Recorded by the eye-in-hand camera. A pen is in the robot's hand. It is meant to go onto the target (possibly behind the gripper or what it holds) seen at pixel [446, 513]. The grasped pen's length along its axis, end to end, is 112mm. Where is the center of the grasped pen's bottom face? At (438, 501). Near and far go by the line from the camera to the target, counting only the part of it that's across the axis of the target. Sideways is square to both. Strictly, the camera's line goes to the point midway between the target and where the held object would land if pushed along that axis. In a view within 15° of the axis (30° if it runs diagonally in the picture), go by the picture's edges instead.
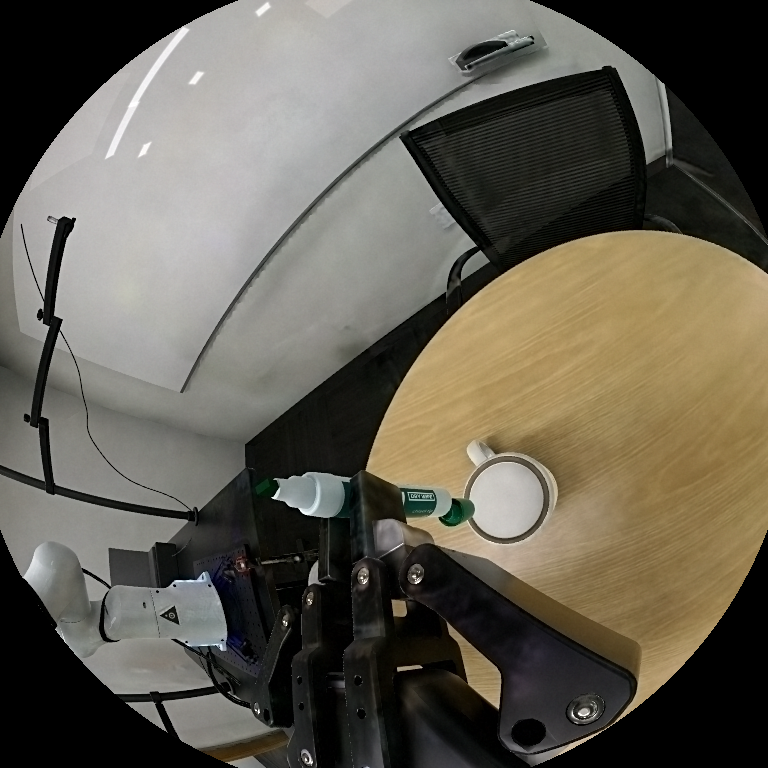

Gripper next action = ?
Tilt the pen's rear end 4° down in the image, pivoting on its leading end. Shift the pen 8 mm down in the image and 1 mm towards the camera. Then push it straight on.
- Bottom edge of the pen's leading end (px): (440, 516)
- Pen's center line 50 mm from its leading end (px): (384, 500)
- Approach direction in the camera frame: [0.63, 0.28, 0.72]
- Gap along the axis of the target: 5 mm
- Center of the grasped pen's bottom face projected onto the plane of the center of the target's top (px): (442, 501)
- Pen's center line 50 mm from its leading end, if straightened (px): (386, 507)
